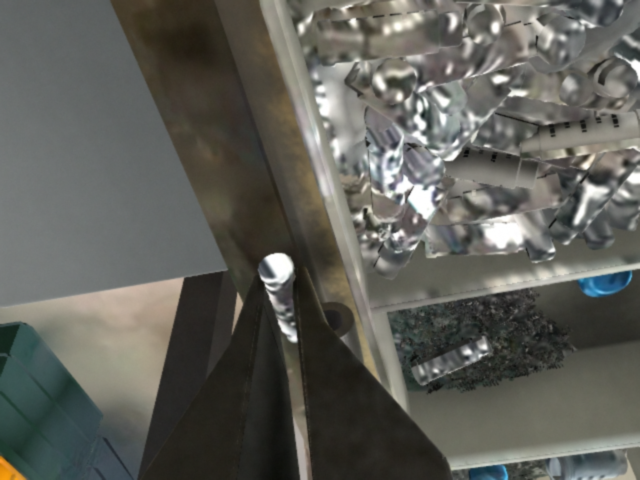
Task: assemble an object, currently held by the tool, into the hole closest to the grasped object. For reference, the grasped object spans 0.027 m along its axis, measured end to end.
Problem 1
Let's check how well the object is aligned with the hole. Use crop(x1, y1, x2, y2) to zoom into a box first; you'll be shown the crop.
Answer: crop(230, 230, 430, 430)
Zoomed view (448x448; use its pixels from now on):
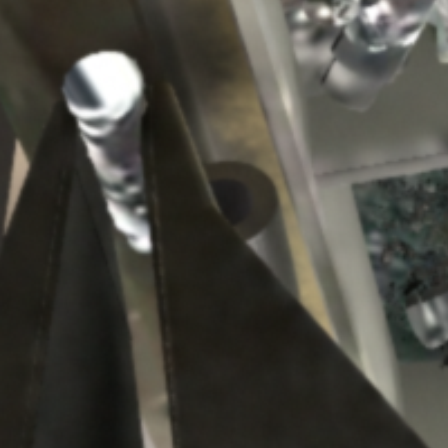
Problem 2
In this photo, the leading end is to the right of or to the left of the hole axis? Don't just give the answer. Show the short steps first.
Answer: Leading end at (153, 234), hole at (219, 204)
Gap along the axis ≈ 4.6 mm
Pushed straight in, it lands at (160, 258)
Its miss has a component of 71.8 px left
Scale that way ≈ 7.95 px/mm
Offset = 71.8 / 7.95 = 9.0 mm
Answer: Left
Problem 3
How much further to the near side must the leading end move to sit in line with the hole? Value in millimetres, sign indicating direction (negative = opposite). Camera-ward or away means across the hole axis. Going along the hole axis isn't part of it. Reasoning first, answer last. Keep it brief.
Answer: Leading end at (153, 234), hole at (219, 204)
Gap along the axis ≈ 4.6 mm
Pushed straight in, it lands at (160, 258)
Its miss has a component of 35.2 px to the near side
Scale that way ≈ 6.0 px/mm
Offset = 35.2 / 6.0 = 5.9 mm
Answer: -5.9
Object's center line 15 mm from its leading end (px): (125, 151)
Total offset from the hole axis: 10.8 mm
